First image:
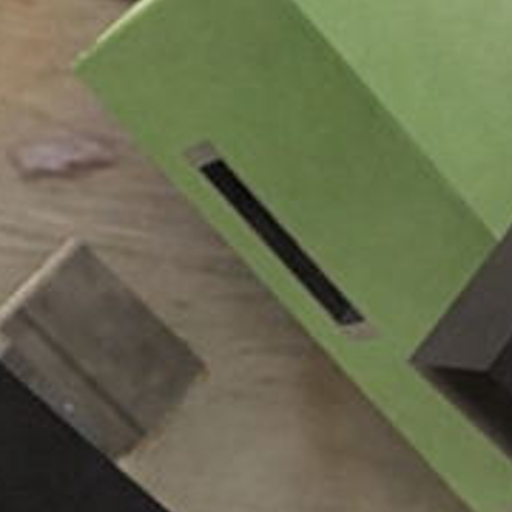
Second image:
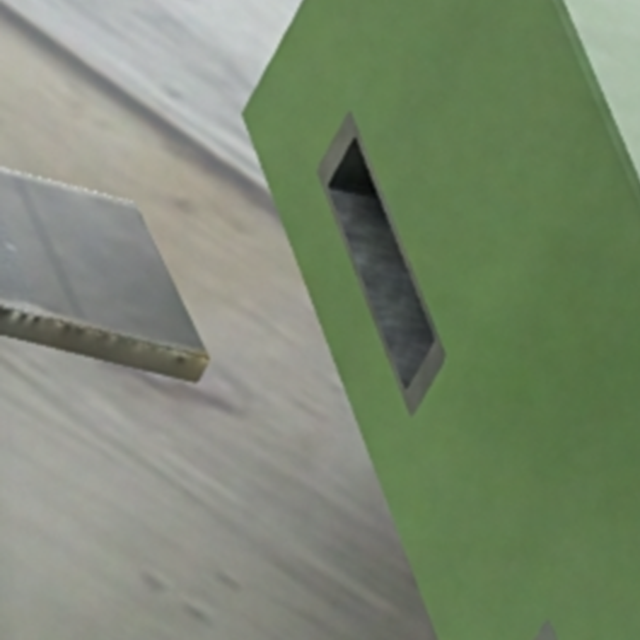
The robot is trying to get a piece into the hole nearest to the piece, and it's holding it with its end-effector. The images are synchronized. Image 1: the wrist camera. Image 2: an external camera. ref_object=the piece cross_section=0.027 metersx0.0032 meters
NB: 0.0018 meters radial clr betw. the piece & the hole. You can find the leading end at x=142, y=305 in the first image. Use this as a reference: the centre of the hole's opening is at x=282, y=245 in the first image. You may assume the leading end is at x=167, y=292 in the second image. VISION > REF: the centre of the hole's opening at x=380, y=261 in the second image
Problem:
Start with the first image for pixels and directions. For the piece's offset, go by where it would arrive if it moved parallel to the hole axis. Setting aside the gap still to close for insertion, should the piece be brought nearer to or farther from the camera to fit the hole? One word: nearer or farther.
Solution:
nearer
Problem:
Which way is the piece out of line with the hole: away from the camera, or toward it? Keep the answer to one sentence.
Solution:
It is out of line away from the camera.
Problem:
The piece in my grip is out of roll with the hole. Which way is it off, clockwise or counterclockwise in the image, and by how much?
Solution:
Counterclockwise, by 6°.
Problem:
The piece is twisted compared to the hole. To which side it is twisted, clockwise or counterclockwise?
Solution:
Counterclockwise
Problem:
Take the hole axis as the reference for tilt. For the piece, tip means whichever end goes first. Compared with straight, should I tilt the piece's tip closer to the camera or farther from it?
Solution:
Closer to the camera.
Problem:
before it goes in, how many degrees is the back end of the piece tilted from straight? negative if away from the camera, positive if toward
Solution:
+4°
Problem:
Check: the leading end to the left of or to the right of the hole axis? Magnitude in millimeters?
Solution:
8.9 mm left
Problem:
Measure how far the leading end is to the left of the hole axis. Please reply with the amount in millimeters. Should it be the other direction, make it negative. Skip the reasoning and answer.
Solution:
8.9
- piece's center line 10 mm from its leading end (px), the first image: x=96, y=354
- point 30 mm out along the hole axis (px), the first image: x=142, y=404
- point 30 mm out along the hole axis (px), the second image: x=102, y=208
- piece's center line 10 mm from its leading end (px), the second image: x=77, y=269
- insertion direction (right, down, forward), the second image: [0.84, 0.13, 0.53]
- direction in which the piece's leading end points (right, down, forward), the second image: [0.81, 0.19, 0.55]
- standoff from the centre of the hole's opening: 15.9 mm
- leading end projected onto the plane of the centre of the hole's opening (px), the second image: x=311, y=319
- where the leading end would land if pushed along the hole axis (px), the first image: x=212, y=229
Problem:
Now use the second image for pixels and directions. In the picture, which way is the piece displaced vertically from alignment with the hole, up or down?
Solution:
Down
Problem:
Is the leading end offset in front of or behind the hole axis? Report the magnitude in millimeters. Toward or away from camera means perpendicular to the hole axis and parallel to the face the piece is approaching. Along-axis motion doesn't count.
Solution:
12.3 mm behind
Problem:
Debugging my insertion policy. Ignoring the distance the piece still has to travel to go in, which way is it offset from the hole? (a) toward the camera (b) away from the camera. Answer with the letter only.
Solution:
b
